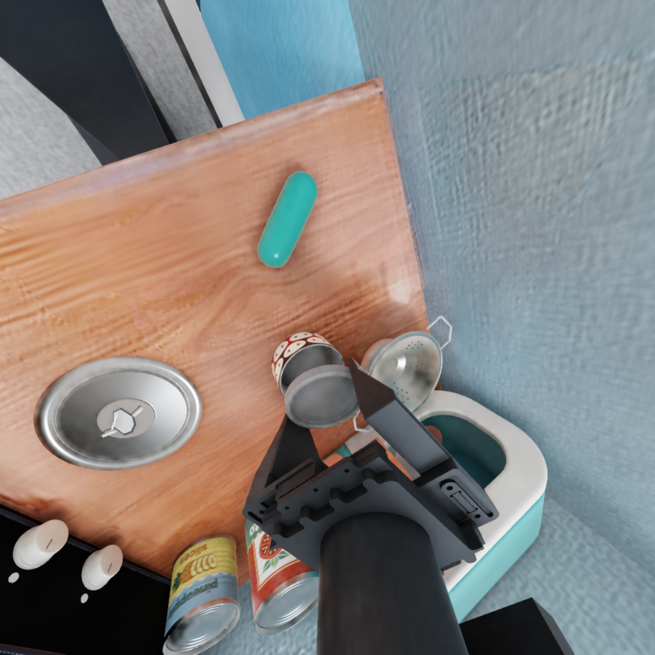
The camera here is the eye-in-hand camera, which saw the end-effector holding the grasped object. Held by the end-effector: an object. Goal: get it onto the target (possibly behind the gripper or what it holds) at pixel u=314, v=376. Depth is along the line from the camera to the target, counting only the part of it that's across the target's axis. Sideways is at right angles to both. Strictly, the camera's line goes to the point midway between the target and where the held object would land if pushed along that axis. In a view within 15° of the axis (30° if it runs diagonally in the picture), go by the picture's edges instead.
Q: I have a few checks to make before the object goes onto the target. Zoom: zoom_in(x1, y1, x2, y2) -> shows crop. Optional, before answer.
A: zoom_in(250, 280, 430, 460)
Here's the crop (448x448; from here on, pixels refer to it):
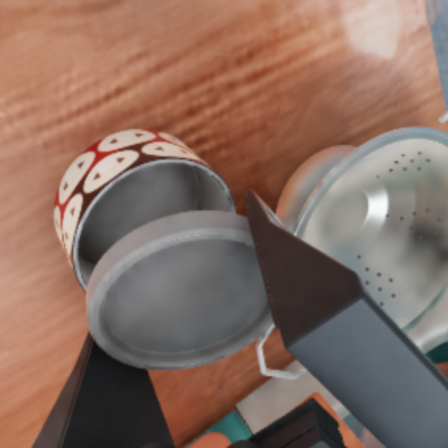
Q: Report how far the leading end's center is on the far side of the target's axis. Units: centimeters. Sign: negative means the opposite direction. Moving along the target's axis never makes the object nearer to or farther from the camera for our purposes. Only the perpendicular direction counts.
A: +0.73
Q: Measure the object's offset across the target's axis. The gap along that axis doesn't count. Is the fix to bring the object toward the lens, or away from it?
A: Toward the lens, 7.3 mm.
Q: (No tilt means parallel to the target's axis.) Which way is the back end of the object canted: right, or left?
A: It's canted left.
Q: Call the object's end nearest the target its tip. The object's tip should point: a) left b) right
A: a
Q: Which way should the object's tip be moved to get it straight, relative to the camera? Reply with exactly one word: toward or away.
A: away
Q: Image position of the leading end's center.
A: (187, 284)
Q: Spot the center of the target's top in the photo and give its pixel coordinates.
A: (159, 239)
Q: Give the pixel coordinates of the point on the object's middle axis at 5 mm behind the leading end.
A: (190, 296)
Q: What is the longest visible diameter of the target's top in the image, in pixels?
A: 179 px
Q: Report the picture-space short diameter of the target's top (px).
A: 142 px
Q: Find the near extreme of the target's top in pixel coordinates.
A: (114, 177)
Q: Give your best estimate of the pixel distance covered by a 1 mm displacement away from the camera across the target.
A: 2.3
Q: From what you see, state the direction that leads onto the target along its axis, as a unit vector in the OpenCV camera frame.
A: [-0.41, -0.31, 0.86]
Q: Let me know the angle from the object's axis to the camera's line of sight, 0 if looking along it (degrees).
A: 51°
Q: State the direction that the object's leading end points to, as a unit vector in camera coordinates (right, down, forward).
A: [-0.21, -0.54, 0.81]
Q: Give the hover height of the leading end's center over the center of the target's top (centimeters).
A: 1.93 cm
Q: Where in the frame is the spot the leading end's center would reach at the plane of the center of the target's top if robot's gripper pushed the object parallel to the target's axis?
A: (165, 255)
